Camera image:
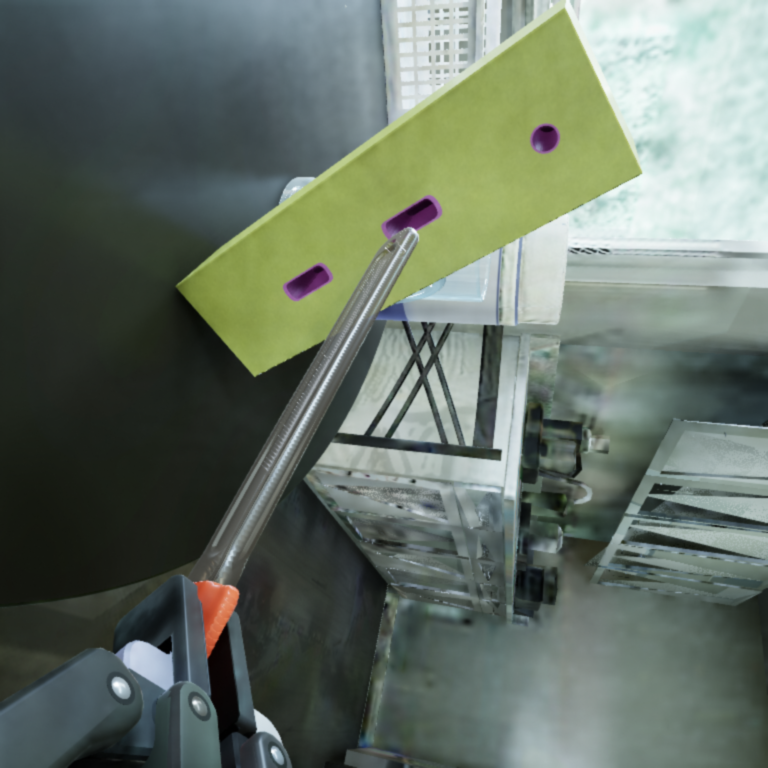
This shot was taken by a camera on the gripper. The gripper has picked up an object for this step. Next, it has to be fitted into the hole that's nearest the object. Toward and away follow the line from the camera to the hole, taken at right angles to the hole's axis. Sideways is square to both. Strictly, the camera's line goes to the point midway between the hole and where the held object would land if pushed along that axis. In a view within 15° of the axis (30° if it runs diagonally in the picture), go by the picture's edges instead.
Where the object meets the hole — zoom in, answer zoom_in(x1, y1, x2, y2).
zoom_in(350, 190, 530, 370)
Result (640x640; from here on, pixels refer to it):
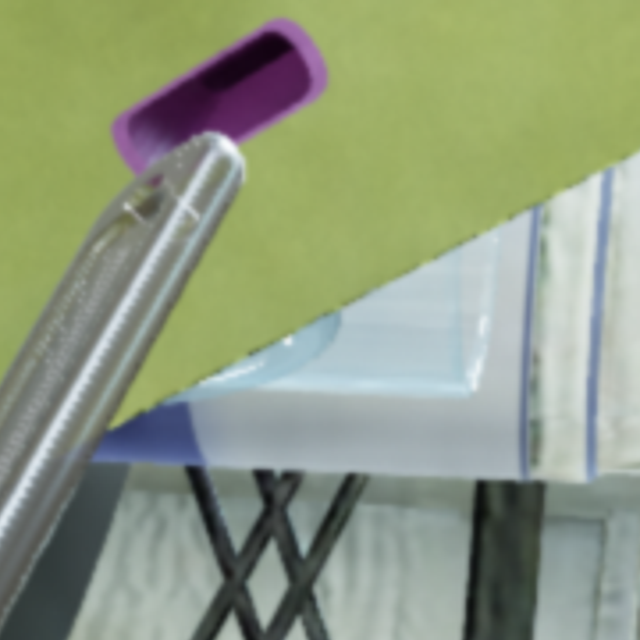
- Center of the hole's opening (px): (217, 106)
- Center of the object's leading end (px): (189, 164)
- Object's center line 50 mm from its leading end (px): (49, 405)
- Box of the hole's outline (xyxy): [116, 21, 322, 185]
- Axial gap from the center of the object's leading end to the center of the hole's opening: 9.3 mm
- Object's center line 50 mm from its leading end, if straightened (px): (83, 347)
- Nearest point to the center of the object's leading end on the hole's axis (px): (201, 133)
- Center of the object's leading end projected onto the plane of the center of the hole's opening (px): (205, 136)

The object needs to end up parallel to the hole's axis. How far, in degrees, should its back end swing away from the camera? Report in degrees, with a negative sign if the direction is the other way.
-11

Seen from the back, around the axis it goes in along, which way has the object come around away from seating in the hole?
Counterclockwise

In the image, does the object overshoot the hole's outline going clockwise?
No.

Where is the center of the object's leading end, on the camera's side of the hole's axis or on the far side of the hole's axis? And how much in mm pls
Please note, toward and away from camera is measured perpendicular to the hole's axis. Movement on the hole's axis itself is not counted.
Far side, 4.4 mm
